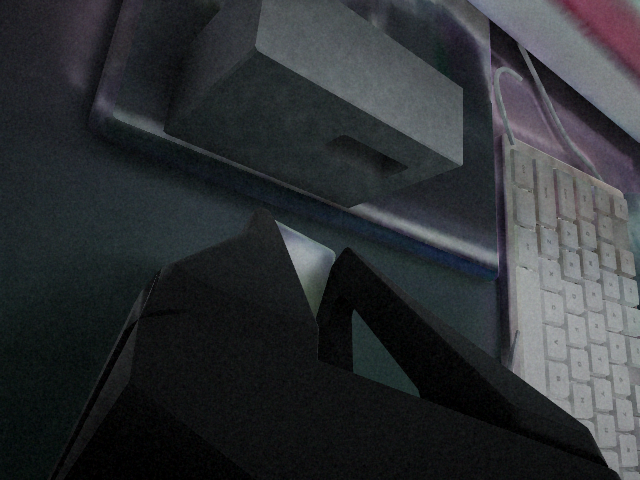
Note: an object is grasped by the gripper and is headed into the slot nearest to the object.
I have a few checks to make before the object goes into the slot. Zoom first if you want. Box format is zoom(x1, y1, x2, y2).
zoom(100, 0, 490, 390)
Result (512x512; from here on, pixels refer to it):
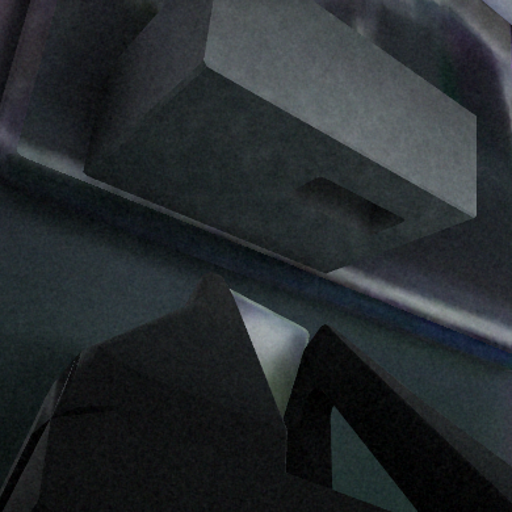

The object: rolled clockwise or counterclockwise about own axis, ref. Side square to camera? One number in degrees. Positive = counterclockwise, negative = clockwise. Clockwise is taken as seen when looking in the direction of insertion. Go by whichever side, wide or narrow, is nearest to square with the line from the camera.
-23.6

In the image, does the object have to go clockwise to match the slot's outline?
Yes.

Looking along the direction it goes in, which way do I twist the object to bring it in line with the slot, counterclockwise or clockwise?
Twist it 6.1° clockwise.

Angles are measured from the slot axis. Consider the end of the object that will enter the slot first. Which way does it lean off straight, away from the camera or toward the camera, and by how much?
Away from the camera, 2.0°

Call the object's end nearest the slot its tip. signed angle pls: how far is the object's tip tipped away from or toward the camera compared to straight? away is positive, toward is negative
+2.0°

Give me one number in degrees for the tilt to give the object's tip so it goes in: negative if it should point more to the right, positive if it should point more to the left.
+11.6°

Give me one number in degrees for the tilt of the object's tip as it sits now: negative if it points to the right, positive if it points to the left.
-11.6°

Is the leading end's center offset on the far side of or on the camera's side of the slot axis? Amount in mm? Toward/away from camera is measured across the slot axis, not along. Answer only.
Camera's side, 10 mm

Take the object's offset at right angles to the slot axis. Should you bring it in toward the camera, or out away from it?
Out away from it
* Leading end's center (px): (256, 309)
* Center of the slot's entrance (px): (347, 208)
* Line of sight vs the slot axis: 61.6 deg
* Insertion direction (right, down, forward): [0.09, -0.94, 0.33]
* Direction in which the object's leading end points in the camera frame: [0.29, -0.89, 0.35]
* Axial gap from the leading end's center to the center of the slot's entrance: 32 mm
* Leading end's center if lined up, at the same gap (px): (338, 332)
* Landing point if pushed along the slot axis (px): (270, 179)
